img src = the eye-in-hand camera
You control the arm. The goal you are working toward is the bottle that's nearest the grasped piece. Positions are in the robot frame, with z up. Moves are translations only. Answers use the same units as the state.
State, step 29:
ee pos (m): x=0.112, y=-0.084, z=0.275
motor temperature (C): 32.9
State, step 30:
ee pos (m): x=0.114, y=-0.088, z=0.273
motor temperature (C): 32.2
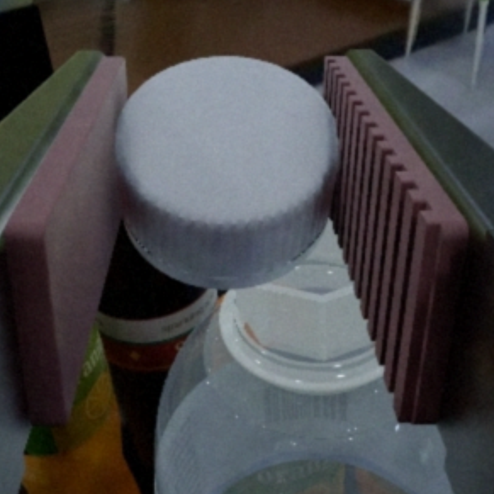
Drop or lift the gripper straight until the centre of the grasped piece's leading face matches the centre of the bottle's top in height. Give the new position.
x=0.114, y=-0.088, z=0.265
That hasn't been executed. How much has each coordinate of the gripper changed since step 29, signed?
x=0.002, y=-0.004, z=-0.002
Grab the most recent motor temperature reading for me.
32.2 C
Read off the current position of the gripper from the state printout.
x=0.114, y=-0.088, z=0.273
